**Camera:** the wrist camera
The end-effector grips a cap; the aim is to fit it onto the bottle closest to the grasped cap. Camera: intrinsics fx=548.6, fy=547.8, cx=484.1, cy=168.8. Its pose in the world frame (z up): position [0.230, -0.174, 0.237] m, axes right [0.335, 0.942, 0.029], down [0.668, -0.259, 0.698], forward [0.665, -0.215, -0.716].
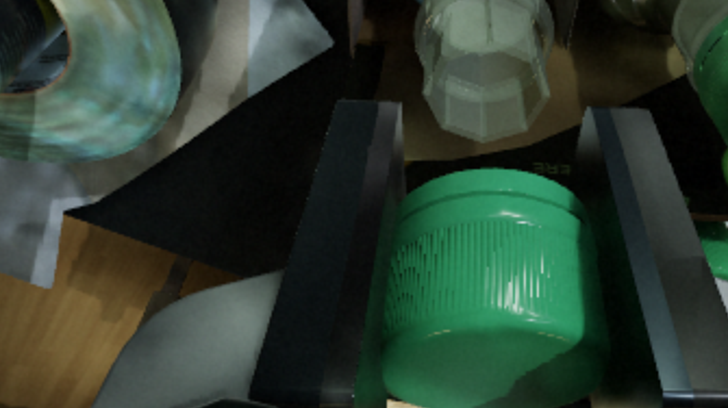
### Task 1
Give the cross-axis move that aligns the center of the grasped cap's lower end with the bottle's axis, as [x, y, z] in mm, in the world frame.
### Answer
[-0.1, 0.7, 0.0]
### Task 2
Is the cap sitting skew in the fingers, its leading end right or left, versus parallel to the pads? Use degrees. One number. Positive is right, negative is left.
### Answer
0
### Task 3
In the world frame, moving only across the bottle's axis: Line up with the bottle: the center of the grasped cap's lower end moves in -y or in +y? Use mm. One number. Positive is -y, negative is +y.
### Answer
-1
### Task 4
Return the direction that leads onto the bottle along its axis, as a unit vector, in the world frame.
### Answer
[0.00, 0.00, -1.00]
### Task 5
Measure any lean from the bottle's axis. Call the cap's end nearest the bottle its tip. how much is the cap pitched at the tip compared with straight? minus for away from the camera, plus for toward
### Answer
+4°
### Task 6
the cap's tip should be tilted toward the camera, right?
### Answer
no
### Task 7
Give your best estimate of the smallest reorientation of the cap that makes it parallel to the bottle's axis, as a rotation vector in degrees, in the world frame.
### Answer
[-2, -3, 0]
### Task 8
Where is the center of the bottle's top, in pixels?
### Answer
(487, 95)
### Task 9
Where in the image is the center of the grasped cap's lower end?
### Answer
(489, 233)
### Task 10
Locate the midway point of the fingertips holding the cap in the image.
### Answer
(489, 161)
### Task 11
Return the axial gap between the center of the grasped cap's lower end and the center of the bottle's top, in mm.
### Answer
29 mm
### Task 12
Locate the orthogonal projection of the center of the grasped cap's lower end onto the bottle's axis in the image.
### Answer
(494, 232)
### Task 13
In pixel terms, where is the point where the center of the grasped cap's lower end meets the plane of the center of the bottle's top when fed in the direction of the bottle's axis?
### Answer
(483, 96)
